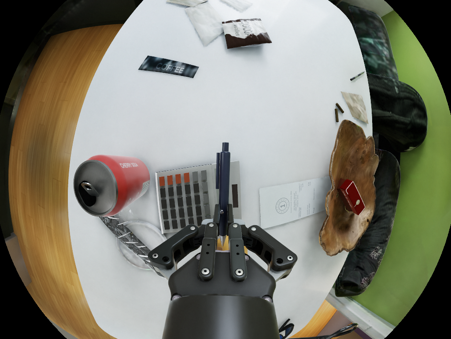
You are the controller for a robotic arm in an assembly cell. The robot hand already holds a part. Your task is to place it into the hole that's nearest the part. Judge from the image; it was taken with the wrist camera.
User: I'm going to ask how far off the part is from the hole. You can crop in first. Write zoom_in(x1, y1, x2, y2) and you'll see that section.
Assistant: zoom_in(170, 190, 270, 290)
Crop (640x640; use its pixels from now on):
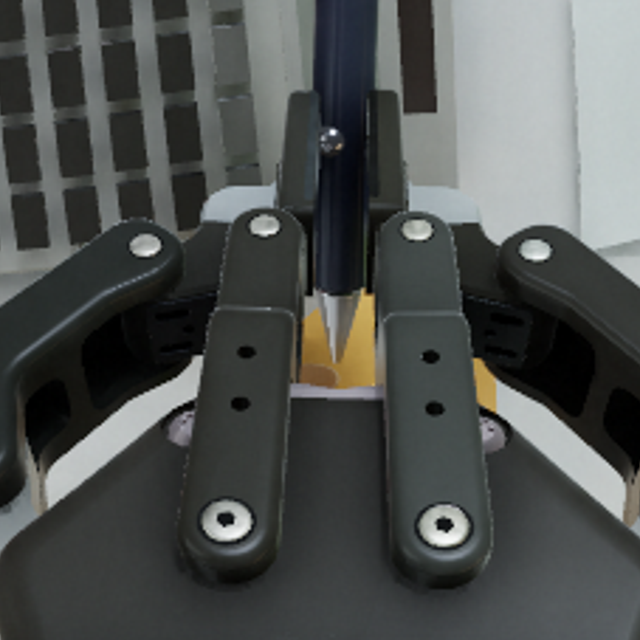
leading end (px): [336, 362]
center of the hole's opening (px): [304, 381]
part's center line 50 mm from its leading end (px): [342, 147]
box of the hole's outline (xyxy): [271, 364, 336, 398]
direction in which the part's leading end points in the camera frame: [-0.03, 1.00, 0.06]
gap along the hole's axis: 5.9 mm
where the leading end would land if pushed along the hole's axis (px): [339, 384]

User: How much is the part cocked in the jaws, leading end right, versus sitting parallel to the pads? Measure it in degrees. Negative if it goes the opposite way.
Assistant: 0

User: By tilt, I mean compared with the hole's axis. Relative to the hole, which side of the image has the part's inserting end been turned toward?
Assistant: Left

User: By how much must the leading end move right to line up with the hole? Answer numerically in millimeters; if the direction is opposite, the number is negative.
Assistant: -7.4

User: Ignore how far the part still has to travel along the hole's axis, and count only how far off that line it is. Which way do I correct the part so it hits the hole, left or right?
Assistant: left

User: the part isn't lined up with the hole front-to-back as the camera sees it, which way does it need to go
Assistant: back, away from the camera

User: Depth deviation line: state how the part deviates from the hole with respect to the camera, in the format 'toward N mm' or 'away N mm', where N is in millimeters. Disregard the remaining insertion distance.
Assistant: toward 3.0 mm
